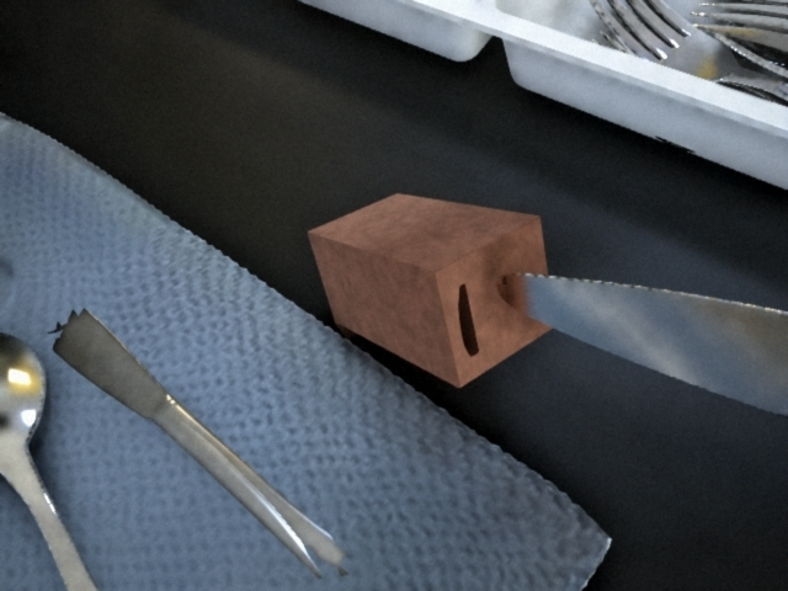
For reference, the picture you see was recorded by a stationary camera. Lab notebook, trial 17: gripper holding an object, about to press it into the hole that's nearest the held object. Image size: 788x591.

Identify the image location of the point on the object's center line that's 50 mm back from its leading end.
x=713, y=351
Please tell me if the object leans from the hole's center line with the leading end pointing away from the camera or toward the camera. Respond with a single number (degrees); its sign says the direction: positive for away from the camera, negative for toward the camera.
+1
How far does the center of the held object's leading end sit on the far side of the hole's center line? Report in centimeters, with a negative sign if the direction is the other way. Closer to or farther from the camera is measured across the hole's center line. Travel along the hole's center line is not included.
+0.19
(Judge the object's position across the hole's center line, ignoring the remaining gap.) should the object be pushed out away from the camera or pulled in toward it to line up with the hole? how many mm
pulled in toward the camera, 1.9 mm
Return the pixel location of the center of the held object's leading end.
x=497, y=286
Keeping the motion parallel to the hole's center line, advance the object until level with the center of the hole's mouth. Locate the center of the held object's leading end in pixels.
x=486, y=283
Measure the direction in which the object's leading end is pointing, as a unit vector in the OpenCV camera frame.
[-0.55, -0.22, 0.81]
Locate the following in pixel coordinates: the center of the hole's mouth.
x=466, y=322
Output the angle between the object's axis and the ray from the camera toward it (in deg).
45 degrees
